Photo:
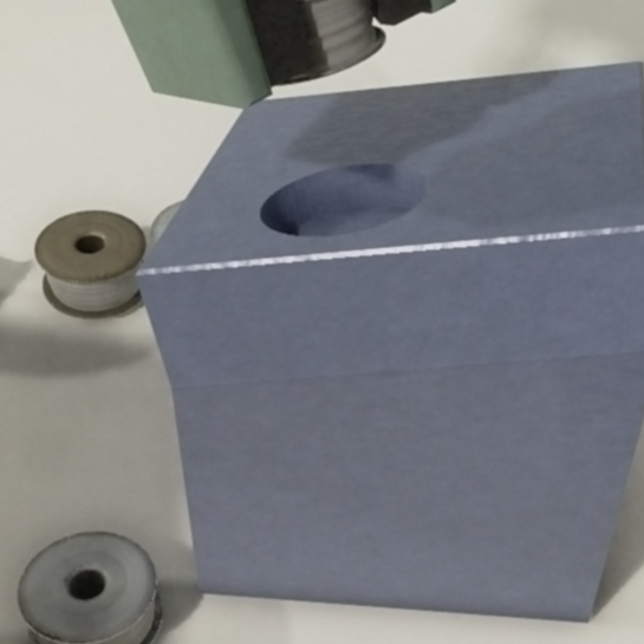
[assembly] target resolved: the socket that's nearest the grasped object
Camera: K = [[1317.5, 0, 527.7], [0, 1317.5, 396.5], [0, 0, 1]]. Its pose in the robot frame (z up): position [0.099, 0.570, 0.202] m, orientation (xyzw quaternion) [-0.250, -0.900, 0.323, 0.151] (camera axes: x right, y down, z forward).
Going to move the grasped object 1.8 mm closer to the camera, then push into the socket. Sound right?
Not yet. Tilt the grasped object's back end 4° right, pivoting on its leading end. Then make that move, and slide it straight in.
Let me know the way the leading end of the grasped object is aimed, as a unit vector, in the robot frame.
[-0.10, 0.38, -0.92]
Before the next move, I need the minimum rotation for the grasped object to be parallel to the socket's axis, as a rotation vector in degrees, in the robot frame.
[-2, -3, -1]
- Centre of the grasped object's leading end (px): (311, 60)
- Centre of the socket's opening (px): (344, 198)
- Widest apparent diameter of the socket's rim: 171 px
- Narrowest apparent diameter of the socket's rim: 67 px
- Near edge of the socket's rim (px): (351, 232)
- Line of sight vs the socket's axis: 67°
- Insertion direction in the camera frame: [0.12, 0.84, 0.54]
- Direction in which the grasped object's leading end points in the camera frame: [0.19, 0.82, 0.54]
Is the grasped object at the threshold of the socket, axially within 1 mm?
No
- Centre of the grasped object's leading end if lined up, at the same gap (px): (315, 63)
